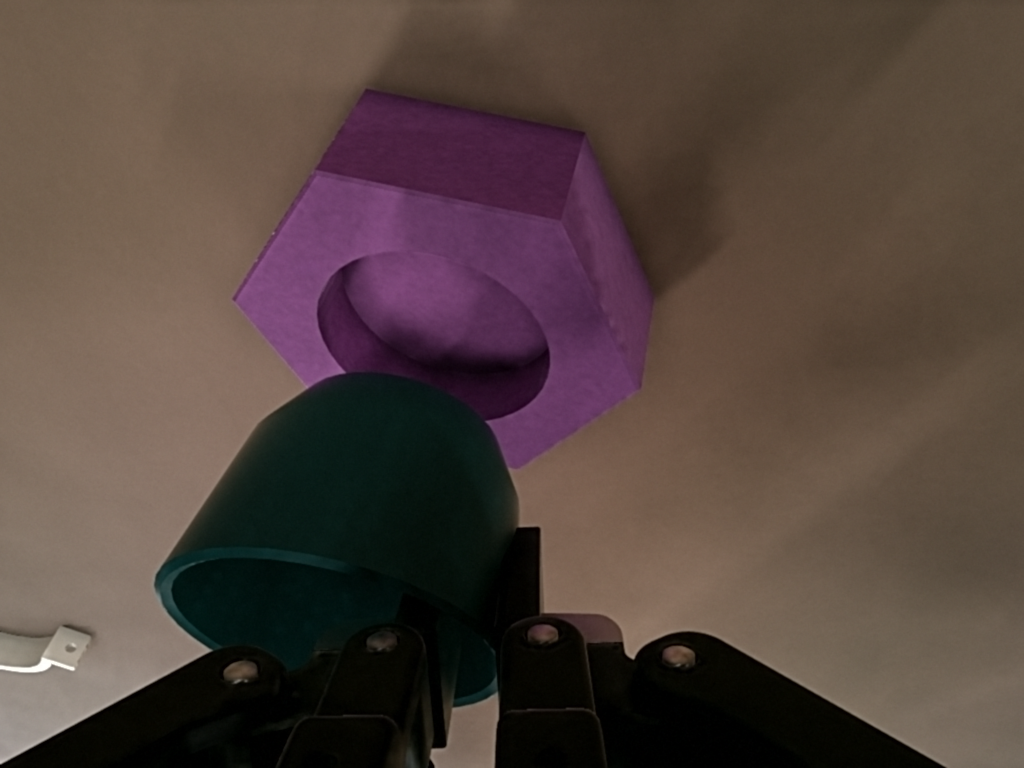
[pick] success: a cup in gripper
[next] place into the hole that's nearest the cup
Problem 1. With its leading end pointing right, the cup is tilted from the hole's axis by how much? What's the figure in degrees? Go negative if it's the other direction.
-2.4

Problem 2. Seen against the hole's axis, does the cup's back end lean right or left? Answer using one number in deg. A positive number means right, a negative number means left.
+2.4

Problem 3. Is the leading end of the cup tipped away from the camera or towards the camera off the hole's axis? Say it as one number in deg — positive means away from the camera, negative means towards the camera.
-1.2

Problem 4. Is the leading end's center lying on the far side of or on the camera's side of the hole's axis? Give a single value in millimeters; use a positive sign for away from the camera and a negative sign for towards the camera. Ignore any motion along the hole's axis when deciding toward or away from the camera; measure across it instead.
-6.8

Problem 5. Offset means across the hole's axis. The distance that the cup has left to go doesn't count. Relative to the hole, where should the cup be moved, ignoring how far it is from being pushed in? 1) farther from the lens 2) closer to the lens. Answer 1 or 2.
1

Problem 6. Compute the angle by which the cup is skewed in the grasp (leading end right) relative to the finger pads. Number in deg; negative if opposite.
+10.2
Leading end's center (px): (398, 440)
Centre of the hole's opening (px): (432, 345)
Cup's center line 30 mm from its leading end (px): (357, 568)
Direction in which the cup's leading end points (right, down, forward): [0.17, -0.76, 0.62]
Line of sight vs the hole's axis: 49.2°
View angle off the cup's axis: 57.3°

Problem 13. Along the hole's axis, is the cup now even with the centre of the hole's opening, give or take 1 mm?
No
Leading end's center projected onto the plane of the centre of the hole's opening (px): (440, 328)
